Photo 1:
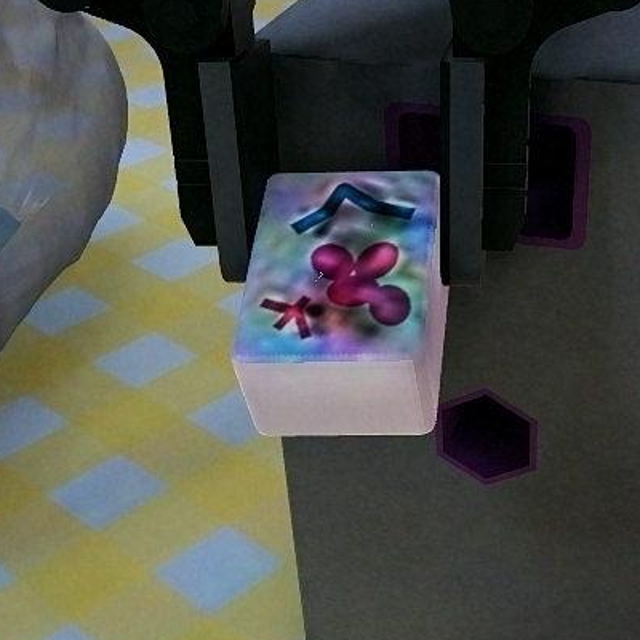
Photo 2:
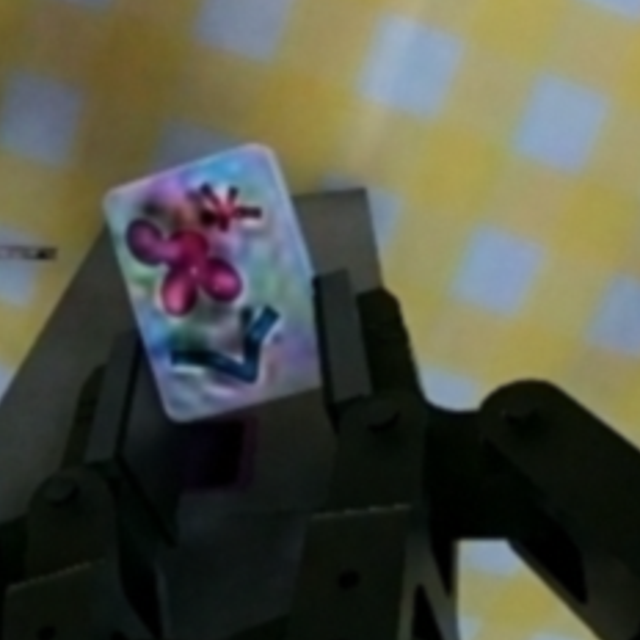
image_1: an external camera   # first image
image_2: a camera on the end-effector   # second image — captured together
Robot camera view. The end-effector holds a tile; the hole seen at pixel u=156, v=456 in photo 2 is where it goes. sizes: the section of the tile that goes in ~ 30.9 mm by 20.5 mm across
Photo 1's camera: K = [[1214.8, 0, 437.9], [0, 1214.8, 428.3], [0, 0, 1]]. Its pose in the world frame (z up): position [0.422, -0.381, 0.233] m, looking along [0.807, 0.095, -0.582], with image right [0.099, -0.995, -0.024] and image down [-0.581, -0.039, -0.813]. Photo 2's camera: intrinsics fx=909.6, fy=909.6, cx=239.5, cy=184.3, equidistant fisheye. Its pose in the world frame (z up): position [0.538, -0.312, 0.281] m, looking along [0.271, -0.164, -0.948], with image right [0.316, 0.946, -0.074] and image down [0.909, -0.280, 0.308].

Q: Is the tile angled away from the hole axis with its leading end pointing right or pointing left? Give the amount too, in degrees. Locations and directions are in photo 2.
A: Right, 7°

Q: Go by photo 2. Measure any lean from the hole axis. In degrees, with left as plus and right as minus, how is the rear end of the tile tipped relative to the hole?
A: +7°

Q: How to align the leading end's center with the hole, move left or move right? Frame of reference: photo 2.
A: Left

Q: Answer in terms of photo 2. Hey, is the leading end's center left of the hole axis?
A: No

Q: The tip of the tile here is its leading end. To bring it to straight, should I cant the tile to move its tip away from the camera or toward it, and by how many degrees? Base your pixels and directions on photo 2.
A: Tip away from the camera, 20°

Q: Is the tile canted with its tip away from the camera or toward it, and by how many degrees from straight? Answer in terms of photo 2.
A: Tip toward the camera, 20°

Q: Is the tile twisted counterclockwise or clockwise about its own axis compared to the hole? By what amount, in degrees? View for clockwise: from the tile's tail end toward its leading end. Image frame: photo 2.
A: Counterclockwise, 1°

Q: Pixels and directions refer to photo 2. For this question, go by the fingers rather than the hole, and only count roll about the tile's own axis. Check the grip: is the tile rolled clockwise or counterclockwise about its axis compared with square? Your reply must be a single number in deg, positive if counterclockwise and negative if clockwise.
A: 3
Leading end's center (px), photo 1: (362, 211)
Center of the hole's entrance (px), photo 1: (485, 176)
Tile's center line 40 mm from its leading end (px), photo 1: (332, 388)
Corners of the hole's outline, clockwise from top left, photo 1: (397, 111), (576, 126), (571, 240), (402, 222)
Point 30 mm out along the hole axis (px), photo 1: (437, 253)
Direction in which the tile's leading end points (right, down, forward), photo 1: [0.08, -0.80, 0.59]
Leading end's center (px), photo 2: (259, 393)
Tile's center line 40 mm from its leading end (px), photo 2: (196, 180)
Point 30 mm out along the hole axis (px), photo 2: (125, 311)
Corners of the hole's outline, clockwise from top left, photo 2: (87, 429), (245, 419), (237, 485), (61, 493)
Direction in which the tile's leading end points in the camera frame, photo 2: [0.28, 0.96, -0.03]
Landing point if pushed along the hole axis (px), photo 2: (265, 435)
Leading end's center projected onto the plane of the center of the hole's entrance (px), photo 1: (379, 189)

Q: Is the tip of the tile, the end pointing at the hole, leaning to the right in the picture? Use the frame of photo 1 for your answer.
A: No

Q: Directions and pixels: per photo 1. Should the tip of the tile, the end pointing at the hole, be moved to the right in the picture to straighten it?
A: Yes

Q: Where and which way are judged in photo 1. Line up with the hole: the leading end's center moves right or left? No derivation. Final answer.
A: Right
